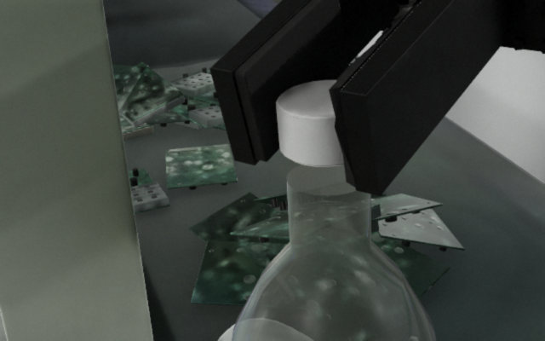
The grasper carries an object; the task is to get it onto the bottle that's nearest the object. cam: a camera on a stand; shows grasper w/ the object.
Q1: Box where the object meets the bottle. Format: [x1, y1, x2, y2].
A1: [230, 70, 380, 220]
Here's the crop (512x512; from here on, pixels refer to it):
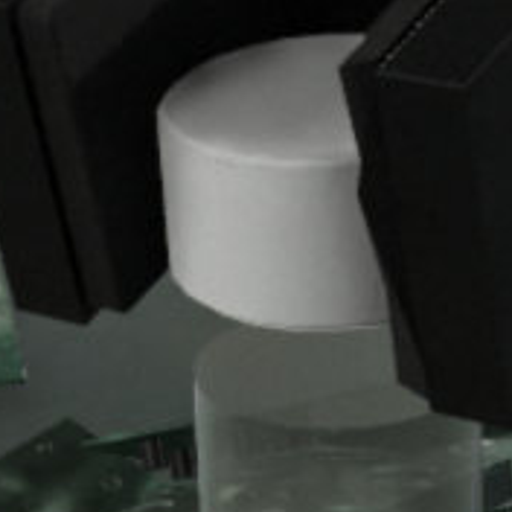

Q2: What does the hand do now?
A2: It's lined up and straight, so guide it straight on.
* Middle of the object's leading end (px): x=335, y=263
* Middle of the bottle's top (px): x=336, y=365
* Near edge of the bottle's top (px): x=338, y=429
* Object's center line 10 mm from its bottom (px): x=328, y=140
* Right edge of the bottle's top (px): x=482, y=361
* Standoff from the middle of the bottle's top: 8.4 mm
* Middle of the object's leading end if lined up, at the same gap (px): x=333, y=263
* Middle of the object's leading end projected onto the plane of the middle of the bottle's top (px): x=338, y=364
